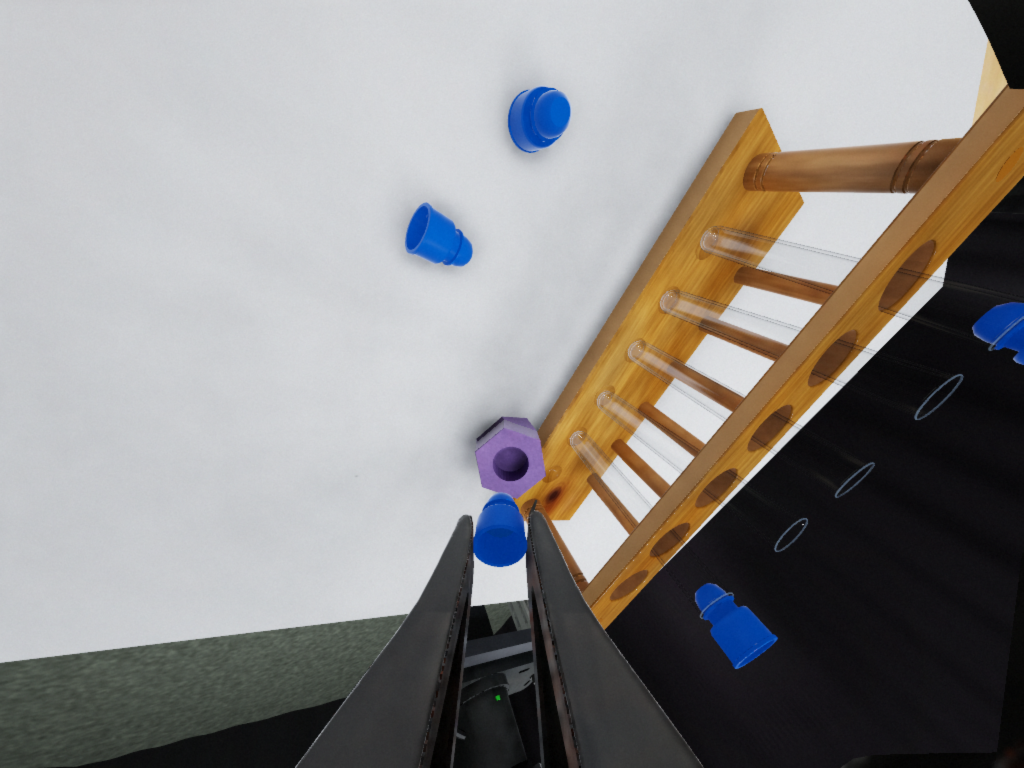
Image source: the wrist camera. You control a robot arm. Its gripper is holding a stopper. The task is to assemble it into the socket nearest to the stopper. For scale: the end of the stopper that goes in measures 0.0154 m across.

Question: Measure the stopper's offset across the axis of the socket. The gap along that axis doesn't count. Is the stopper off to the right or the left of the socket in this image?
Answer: The left
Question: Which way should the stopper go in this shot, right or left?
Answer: It should go right.
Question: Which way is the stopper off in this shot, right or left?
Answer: It's off to the left.
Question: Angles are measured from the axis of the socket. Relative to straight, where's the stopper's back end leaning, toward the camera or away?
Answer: It's leaning away from the camera.
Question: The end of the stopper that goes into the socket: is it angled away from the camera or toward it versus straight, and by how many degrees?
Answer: Toward the camera, 12°
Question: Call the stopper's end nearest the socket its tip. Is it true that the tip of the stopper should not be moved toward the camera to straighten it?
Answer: Yes
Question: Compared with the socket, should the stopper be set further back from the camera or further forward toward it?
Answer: Further back
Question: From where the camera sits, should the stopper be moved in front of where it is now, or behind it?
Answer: behind
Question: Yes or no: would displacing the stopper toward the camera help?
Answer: No
